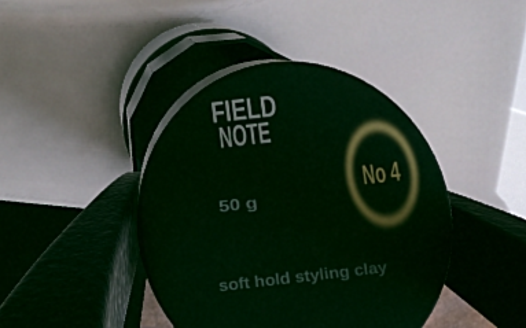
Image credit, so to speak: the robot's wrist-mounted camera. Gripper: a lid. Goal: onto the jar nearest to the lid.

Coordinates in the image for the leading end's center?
(274, 195)
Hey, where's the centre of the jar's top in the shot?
(227, 136)
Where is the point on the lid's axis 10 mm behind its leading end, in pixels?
(284, 207)
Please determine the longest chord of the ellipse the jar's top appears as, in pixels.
198
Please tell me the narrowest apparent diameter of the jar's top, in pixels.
186
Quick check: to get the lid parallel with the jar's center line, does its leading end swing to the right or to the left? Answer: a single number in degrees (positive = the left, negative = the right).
6
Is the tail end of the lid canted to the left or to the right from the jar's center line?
left
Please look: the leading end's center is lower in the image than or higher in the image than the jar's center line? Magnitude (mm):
6 mm lower
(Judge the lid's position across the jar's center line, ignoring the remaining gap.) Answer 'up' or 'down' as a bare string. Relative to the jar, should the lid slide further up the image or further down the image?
up
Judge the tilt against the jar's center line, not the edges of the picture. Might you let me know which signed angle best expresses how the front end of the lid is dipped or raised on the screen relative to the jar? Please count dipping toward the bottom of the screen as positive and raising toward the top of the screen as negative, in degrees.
+9°
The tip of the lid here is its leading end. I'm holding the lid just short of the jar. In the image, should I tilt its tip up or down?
Up
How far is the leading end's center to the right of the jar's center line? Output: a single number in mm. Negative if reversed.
5
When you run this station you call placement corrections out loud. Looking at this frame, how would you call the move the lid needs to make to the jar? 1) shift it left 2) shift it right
1
